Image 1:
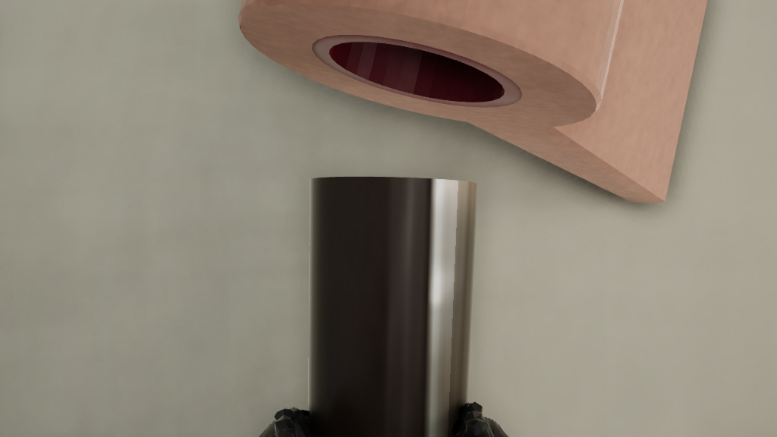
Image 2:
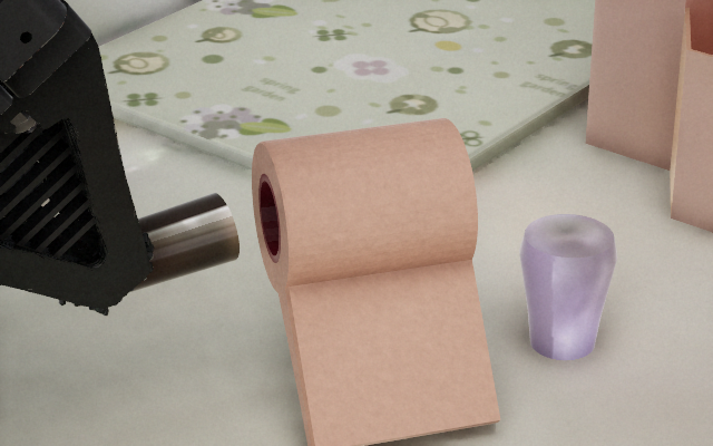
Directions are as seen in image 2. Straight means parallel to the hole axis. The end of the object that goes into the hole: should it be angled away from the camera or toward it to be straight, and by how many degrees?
Toward the camera, 8°
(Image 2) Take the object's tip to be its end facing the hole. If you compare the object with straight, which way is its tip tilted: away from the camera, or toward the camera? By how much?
Away from the camera, 8 degrees
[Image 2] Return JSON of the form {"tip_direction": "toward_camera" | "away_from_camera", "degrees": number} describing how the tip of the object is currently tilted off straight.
{"tip_direction": "away_from_camera", "degrees": 8}
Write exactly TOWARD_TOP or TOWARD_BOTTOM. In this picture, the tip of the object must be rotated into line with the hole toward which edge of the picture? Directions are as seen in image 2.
TOWARD_BOTTOM
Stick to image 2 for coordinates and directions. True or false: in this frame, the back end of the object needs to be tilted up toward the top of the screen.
True
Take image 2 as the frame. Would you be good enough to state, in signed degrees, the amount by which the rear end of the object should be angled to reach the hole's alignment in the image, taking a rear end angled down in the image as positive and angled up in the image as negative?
-9°
